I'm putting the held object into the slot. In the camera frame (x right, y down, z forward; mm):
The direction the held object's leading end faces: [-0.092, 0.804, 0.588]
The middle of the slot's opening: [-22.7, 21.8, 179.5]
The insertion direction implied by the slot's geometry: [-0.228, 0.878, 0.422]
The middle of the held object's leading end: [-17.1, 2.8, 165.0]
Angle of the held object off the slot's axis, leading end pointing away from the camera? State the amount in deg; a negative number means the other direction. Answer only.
+11
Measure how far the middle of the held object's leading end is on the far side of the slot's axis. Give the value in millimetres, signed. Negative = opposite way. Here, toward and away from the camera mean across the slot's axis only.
-4.8
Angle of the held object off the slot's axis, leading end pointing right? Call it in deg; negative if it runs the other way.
+8
